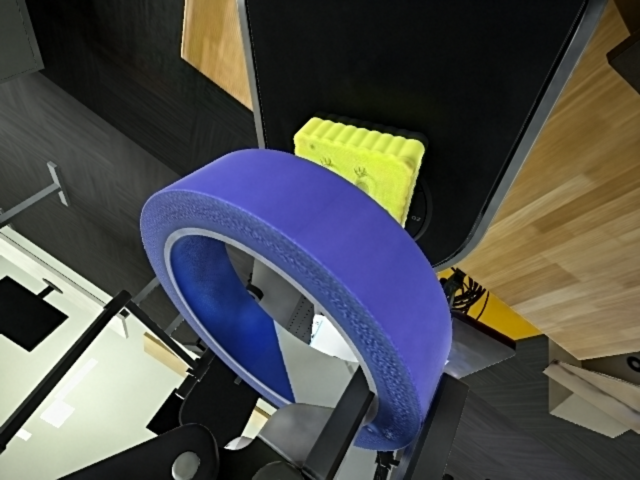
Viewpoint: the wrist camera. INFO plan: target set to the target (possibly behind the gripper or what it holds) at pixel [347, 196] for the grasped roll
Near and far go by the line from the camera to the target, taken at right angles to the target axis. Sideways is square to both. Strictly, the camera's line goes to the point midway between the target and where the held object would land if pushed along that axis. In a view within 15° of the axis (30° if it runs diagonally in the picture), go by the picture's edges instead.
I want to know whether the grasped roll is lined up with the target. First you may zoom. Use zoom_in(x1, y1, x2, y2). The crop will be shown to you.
zoom_in(100, 20, 490, 410)
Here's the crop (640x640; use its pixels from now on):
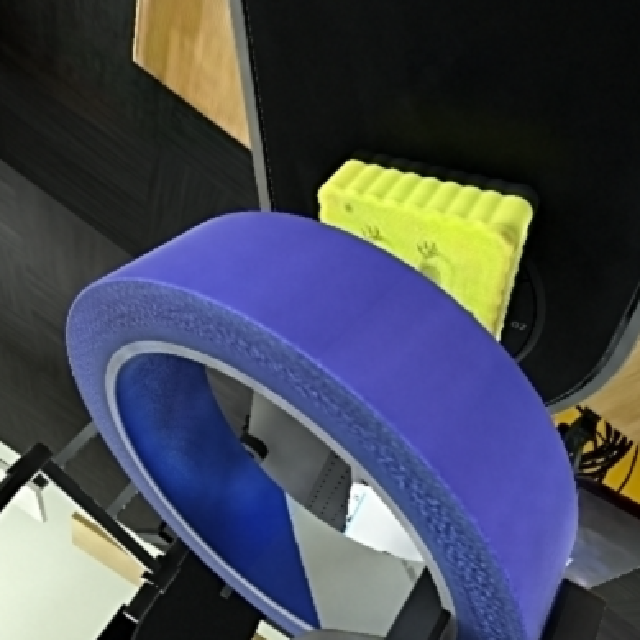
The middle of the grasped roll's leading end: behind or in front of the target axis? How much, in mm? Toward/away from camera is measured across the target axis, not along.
behind, 4.3 mm
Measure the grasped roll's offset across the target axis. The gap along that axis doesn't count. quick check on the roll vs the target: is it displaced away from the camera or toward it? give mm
away from the camera, 4.3 mm
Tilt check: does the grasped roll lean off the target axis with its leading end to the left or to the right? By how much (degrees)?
right, 8 degrees
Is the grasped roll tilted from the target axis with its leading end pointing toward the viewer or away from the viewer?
away
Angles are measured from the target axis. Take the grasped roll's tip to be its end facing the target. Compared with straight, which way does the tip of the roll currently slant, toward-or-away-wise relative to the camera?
Away from the camera
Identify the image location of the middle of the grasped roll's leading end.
(333, 437)
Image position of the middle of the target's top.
(406, 289)
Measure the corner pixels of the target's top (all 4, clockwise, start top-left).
(314, 180), (522, 231), (484, 382), (326, 329)
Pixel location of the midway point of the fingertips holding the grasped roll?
(511, 582)
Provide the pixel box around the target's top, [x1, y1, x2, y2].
[314, 180, 522, 382]
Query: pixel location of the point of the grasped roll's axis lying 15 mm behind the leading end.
(290, 486)
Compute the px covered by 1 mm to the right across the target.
3.8
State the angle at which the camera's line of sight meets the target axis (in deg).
44 degrees
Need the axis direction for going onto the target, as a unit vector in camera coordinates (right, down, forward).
[0.43, -0.67, 0.61]
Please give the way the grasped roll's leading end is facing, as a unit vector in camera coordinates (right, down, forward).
[0.54, -0.56, 0.63]
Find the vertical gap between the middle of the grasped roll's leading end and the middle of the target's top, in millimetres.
46.8 mm
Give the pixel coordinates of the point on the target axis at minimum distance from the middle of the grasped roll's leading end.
(322, 418)
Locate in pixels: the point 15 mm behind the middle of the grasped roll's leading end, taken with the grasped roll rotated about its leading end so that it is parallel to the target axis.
(299, 493)
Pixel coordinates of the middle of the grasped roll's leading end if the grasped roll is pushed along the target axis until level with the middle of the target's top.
(413, 307)
